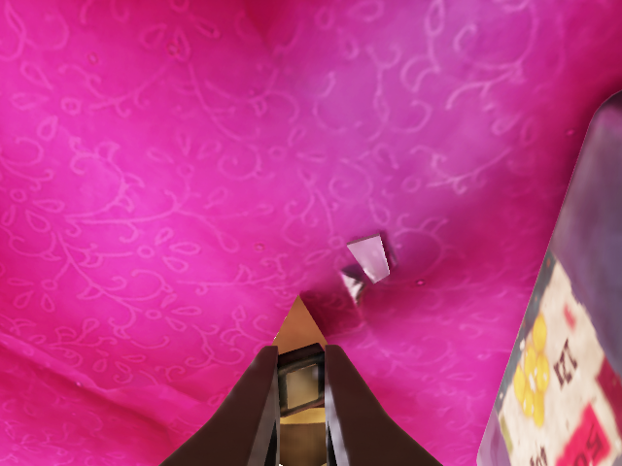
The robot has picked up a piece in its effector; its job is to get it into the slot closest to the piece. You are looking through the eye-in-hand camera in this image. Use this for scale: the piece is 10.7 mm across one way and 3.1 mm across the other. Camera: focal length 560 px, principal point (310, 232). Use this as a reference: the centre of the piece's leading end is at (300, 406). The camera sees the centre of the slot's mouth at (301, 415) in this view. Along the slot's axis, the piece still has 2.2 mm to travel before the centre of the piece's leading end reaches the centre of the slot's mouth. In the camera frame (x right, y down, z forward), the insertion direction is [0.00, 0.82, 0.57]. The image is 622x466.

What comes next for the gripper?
Twist the piece 21° clockwise, as seen from its back end. Move the piece 0.7 mm to the near side. Then push it straight in.

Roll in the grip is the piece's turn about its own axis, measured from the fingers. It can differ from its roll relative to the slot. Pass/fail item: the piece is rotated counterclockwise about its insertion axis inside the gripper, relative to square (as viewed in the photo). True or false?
True

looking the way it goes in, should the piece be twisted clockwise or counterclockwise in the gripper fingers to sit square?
clockwise

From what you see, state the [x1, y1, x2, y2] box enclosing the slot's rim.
[275, 407, 328, 423]

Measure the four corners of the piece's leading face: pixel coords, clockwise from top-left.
(274, 409), (320, 393), (326, 403), (279, 420)

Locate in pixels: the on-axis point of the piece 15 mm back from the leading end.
(299, 356)

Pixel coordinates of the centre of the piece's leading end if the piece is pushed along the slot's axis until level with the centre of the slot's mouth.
(300, 413)
